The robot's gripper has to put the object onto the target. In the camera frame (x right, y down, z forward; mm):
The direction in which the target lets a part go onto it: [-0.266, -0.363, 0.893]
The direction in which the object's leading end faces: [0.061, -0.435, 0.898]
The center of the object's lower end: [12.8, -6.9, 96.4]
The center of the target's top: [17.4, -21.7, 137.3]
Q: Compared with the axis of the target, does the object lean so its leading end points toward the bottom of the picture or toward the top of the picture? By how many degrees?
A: 4° up

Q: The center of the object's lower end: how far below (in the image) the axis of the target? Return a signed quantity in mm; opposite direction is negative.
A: -2

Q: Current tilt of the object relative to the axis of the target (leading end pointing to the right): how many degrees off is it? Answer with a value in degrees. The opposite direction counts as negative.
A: +19

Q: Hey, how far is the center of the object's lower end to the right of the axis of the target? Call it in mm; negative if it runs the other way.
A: -16
